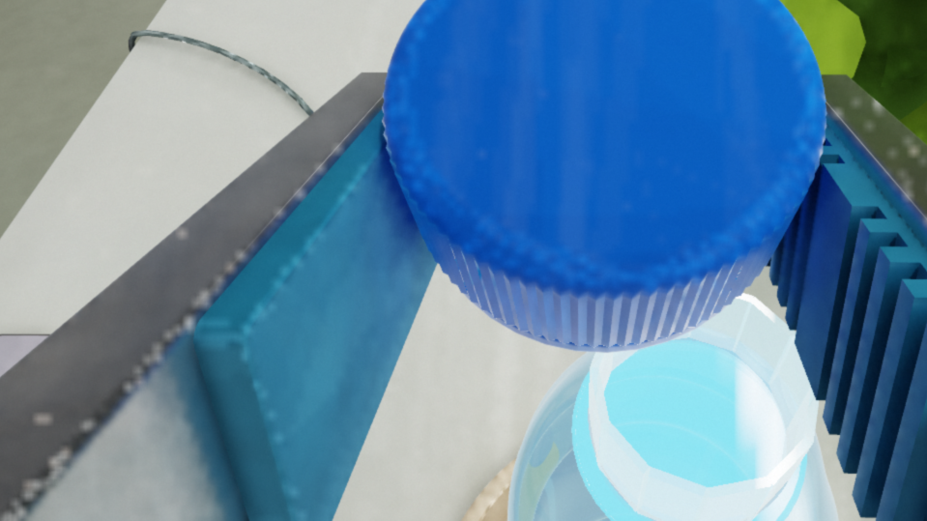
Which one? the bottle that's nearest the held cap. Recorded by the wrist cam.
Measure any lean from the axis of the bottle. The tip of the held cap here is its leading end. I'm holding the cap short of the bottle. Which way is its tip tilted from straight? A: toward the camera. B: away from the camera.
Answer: B

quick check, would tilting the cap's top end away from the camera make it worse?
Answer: no

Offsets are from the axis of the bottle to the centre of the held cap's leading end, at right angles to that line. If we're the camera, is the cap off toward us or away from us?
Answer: away from us

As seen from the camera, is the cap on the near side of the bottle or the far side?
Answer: far

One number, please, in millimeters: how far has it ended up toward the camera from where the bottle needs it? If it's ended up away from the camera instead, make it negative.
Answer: -0.6 mm

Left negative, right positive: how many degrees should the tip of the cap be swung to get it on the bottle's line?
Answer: 2°

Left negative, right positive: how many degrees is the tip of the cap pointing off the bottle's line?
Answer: -2°

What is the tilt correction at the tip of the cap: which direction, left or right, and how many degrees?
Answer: Right, 2°

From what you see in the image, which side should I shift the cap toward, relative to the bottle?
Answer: The right

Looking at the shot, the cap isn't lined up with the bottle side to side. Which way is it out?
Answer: Left

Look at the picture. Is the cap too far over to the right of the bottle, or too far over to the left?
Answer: left
